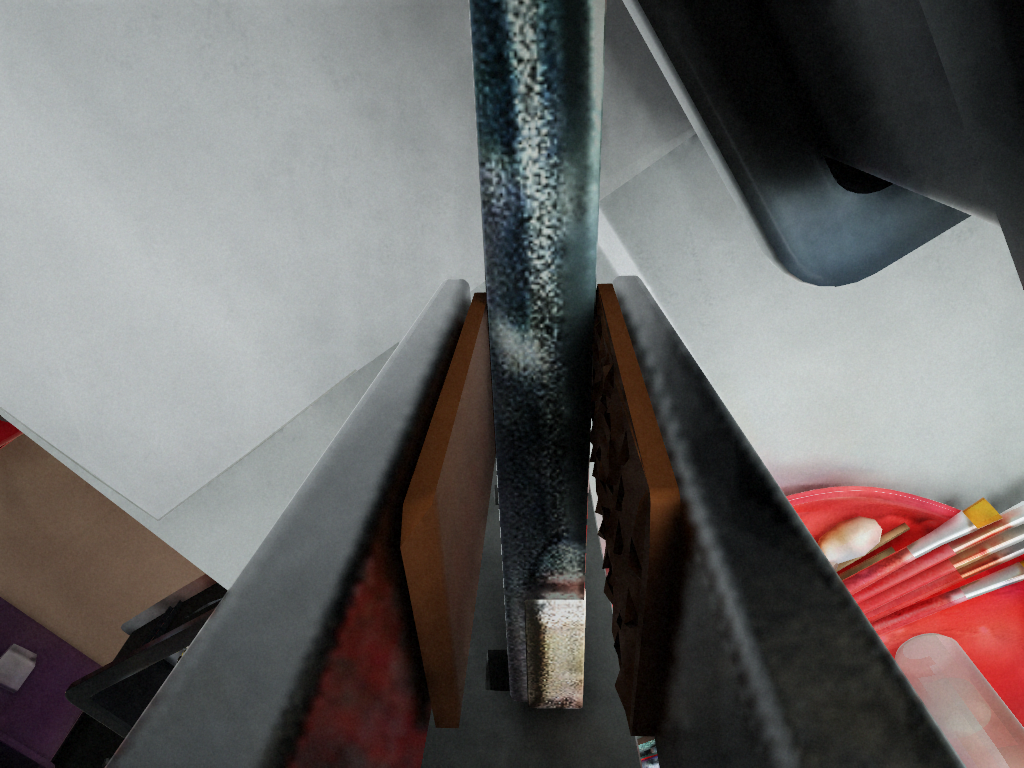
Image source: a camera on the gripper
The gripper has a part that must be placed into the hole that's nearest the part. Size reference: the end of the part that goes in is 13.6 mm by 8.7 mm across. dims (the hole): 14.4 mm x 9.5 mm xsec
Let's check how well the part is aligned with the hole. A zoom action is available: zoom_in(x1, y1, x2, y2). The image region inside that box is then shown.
zoom_in(390, 440, 690, 740)
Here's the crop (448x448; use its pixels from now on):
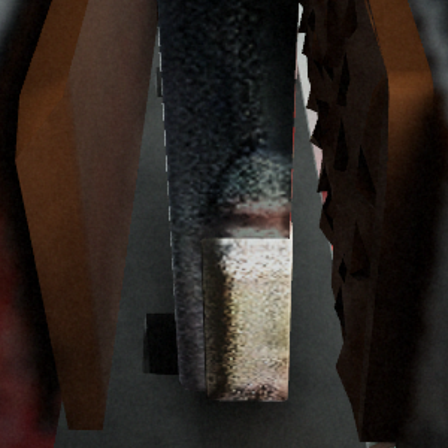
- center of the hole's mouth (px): (196, 342)
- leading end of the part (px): (234, 373)
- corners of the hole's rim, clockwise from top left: (144, 313), (247, 311), (252, 373), (141, 375)
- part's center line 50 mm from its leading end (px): (231, 58)
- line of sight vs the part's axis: 36 deg
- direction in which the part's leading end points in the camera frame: [0.03, 0.89, 0.46]
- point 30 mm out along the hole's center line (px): (190, 175)
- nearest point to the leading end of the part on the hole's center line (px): (196, 339)
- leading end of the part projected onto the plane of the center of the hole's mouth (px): (235, 377)
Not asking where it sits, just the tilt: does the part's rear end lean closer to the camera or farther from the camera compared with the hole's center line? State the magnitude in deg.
0 deg
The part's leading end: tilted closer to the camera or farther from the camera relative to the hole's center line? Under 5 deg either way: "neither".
neither
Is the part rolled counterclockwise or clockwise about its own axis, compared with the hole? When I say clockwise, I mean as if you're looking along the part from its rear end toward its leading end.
clockwise
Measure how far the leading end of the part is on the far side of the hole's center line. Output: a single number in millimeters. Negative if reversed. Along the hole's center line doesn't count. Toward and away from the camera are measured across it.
-5.2
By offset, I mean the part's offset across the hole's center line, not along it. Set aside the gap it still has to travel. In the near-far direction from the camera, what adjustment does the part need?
Move it farther from the camera.
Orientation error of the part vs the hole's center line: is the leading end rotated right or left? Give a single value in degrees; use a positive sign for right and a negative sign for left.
0
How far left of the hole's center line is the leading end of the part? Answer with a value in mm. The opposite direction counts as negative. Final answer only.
-4.9
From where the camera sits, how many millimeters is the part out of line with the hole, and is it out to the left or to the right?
4.9 mm, to the right
